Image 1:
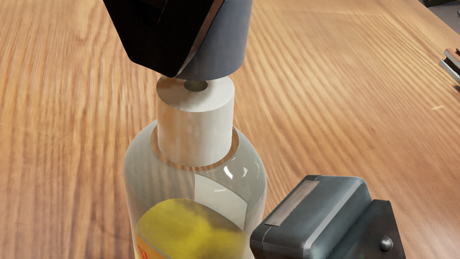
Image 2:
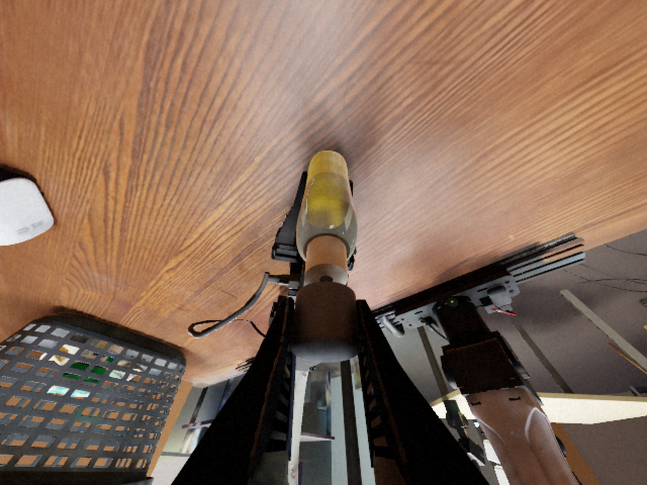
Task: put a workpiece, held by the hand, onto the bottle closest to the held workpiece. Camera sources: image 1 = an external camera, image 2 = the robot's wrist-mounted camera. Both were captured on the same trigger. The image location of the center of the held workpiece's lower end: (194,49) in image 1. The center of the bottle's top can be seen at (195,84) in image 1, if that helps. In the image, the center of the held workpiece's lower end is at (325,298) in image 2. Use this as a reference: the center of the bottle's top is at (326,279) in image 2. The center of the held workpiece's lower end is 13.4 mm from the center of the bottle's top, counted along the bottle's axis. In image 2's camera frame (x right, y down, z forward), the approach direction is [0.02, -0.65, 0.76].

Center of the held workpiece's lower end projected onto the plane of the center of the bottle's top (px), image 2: (326,279)
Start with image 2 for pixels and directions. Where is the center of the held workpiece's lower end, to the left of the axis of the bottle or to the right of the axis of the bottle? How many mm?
0.1 mm left
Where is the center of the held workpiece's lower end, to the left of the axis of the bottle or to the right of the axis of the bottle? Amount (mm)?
0.1 mm left
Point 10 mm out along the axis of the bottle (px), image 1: (196,59)
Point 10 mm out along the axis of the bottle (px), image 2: (326,294)
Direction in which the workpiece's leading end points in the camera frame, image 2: [0.01, -0.69, 0.73]
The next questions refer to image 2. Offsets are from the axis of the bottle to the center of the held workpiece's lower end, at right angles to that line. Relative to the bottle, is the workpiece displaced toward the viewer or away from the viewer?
Toward the viewer
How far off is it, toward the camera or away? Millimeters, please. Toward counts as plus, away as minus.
+0.7 mm
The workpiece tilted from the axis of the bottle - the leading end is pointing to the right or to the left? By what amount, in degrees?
0°
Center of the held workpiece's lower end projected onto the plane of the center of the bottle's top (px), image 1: (193,84)
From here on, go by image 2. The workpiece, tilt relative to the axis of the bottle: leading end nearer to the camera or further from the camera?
Nearer
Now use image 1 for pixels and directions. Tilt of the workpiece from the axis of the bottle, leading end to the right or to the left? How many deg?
3° left
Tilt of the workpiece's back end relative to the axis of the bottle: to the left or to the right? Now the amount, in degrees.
3° right
